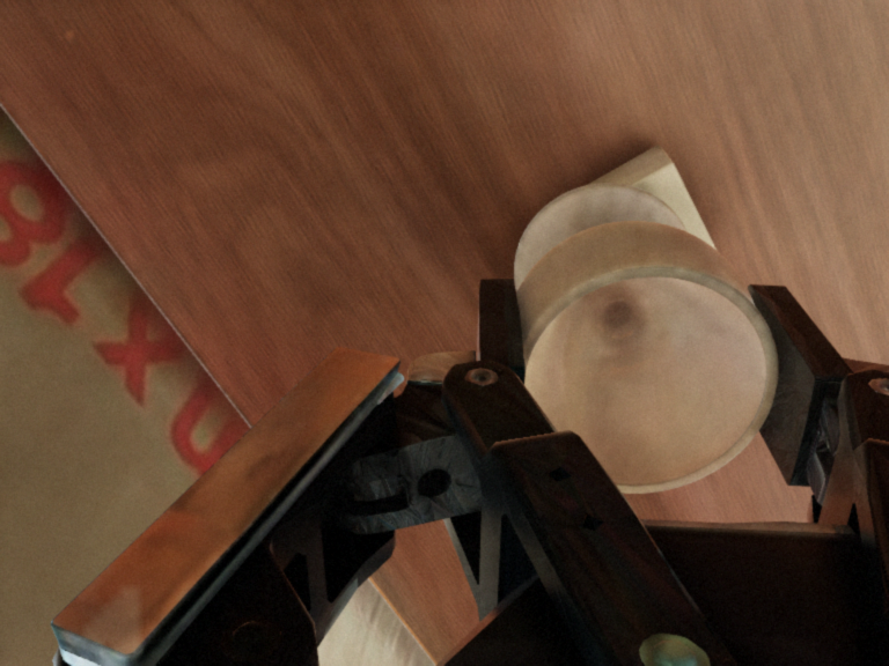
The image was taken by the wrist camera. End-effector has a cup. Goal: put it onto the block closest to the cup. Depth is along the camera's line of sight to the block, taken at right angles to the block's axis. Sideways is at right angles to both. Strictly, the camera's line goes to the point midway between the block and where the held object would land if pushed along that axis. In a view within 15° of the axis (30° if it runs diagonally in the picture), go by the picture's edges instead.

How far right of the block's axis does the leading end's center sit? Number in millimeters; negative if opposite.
-11

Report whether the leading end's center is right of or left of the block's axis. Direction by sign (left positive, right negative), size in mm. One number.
11

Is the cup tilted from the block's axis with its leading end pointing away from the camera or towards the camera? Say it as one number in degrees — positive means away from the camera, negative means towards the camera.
4

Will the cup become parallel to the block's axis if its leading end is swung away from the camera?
No

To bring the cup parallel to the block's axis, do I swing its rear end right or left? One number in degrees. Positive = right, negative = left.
1

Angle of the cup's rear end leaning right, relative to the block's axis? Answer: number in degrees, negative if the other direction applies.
-1
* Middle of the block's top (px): (642, 243)
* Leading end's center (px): (601, 266)
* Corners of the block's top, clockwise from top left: (559, 224), (674, 161), (723, 261), (614, 317)
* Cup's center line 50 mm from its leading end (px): (637, 367)
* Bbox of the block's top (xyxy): [559, 161, 723, 317]
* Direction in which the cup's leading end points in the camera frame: [0.04, -0.45, 0.89]
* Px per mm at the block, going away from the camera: 3.7
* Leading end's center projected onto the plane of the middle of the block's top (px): (598, 259)
